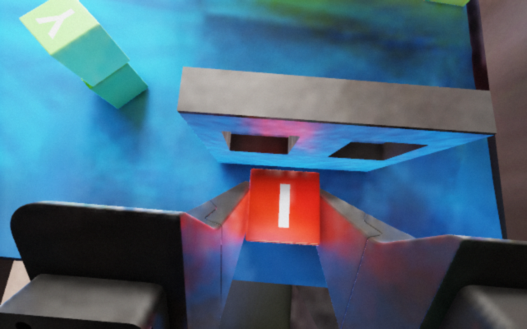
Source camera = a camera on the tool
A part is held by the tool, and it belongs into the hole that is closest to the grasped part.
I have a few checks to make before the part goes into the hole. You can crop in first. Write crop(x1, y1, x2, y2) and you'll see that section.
crop(210, 80, 430, 300)
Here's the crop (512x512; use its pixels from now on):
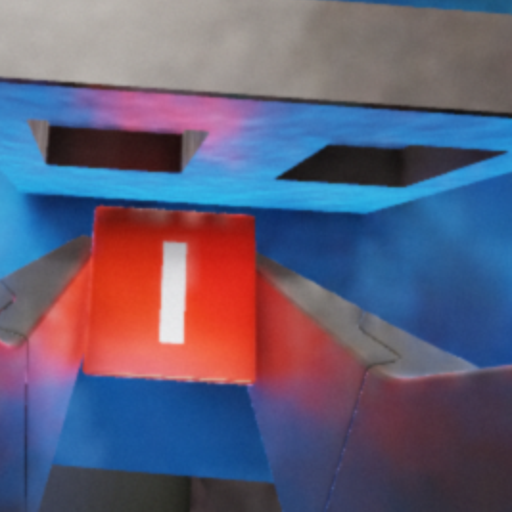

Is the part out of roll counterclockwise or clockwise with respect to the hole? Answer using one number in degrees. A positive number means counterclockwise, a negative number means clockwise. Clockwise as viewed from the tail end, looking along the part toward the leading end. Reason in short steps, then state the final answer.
Across its leading end, its midline runs from [97, 219] to [237, 227]
Matched to the hole, that would run from [97, 218] to [236, 228]
So it's rolled about 2° counterclockwise
So: 2

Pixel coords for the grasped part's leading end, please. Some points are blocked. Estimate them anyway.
[167, 223]

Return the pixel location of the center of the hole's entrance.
[116, 150]

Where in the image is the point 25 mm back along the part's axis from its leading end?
[162, 344]

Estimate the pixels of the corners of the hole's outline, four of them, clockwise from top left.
[26, 118], [211, 131], [180, 173], [45, 165]

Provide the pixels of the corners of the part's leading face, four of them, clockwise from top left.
[94, 204], [256, 214], [222, 237], [100, 230]

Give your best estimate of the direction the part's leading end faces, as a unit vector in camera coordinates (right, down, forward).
[0.06, -0.97, 0.23]

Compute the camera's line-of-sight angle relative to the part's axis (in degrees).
80°

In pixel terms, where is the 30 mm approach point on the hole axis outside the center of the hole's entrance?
[108, 289]

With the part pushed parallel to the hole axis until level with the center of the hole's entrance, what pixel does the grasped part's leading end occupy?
[170, 153]

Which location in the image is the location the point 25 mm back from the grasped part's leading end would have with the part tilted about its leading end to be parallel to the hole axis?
[163, 344]

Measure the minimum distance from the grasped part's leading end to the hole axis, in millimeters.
11.9 mm

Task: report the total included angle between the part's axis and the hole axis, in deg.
2°
